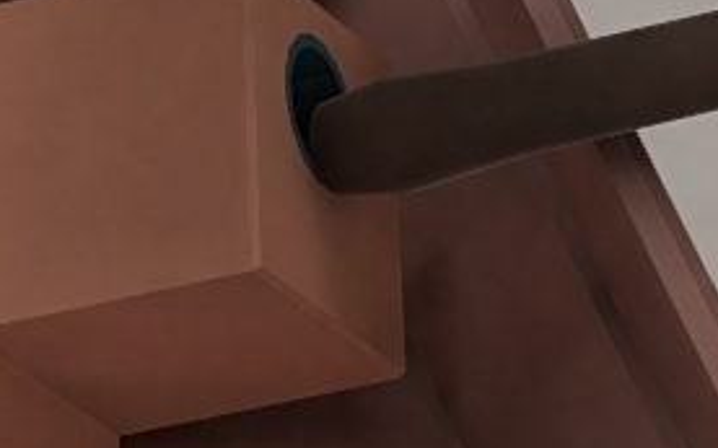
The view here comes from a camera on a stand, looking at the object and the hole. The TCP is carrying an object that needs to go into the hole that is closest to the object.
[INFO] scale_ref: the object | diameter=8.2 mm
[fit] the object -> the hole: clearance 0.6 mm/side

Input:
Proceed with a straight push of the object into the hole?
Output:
Not yet. Tilt the object's tail end 4.3° away from the camera, pivoting on its leading end. Move the object 2.8 mm up in the image and 0.6 mm away from the camera. Then guide it straight in.
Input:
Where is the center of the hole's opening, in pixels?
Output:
[320, 112]
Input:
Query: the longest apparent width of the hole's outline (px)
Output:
134 px
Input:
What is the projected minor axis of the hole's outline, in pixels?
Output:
52 px
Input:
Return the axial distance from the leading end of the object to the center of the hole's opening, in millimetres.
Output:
0.6 mm
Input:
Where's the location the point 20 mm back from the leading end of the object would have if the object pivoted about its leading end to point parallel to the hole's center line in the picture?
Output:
[593, 93]
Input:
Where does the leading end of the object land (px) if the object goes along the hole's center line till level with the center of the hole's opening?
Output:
[325, 151]
